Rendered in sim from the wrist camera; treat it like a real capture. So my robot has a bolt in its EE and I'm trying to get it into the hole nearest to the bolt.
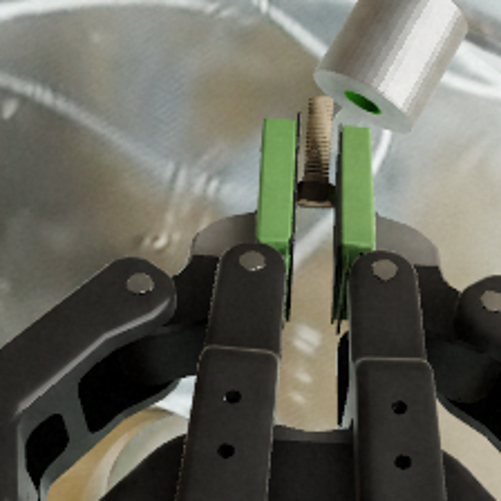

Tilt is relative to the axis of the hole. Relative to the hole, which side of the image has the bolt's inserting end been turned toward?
Left
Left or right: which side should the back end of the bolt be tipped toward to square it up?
Left
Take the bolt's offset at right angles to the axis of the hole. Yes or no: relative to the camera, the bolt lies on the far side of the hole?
Yes
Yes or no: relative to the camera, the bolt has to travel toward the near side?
Yes
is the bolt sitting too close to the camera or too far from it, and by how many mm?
too far from the camera, 4.1 mm
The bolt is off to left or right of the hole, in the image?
Left
